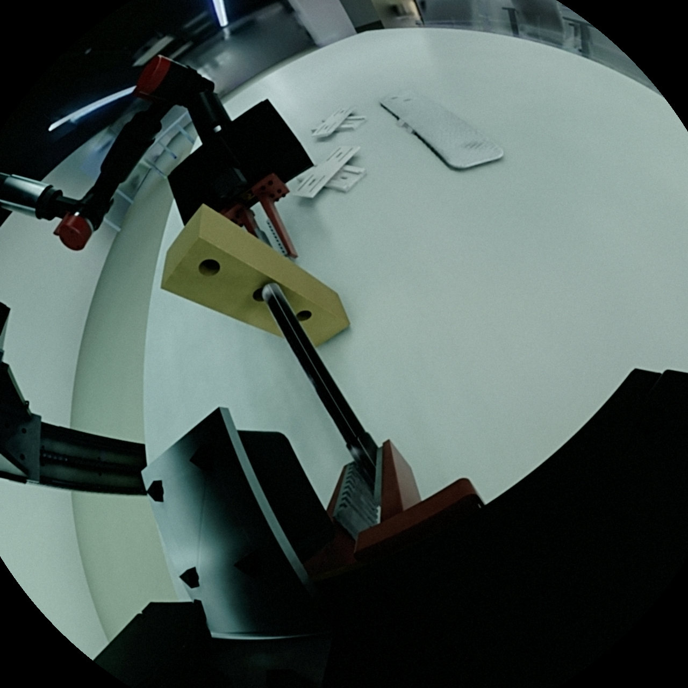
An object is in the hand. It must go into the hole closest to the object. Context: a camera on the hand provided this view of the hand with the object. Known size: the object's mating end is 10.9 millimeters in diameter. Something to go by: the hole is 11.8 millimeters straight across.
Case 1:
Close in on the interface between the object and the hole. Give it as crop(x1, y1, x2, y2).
crop(230, 260, 330, 360)
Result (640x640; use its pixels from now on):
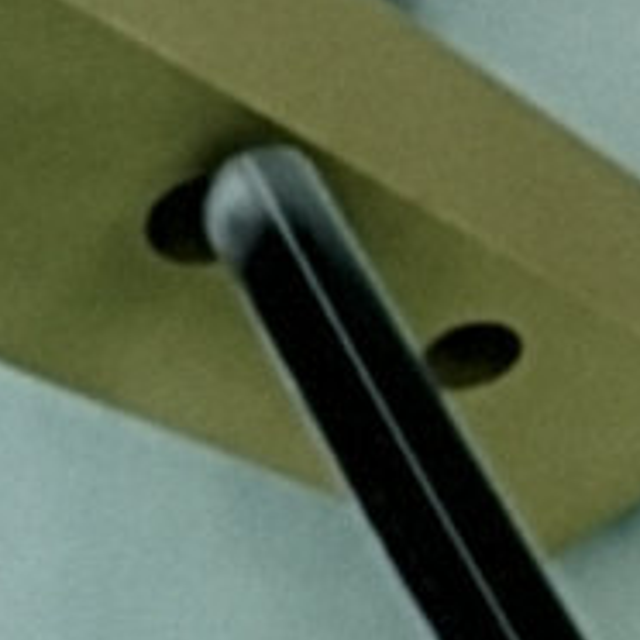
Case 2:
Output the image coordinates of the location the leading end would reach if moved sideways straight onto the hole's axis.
(211, 249)
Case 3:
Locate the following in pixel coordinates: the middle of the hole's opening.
(206, 222)
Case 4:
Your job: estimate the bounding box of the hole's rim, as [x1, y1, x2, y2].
[145, 178, 266, 264]
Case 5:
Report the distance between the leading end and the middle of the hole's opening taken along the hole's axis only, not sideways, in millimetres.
3.6 mm
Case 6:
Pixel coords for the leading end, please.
(249, 181)
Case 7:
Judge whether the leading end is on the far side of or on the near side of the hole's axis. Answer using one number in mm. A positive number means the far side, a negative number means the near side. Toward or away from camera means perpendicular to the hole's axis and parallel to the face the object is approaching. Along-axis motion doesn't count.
-8.0
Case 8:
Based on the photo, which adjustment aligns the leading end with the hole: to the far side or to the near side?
Far side
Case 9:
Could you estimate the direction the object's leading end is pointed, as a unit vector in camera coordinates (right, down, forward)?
[-0.51, -0.78, 0.35]
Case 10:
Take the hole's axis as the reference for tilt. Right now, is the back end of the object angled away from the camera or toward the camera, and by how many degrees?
Away from the camera, 4 degrees
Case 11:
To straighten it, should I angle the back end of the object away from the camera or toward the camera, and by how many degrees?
Toward the camera, 4 degrees
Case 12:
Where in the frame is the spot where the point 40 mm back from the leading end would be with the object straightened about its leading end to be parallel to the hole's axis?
(331, 544)
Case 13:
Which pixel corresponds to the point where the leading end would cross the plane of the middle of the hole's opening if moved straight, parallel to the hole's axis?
(243, 154)
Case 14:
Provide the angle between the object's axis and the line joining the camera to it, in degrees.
52°
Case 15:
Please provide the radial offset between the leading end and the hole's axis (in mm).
9.2 mm
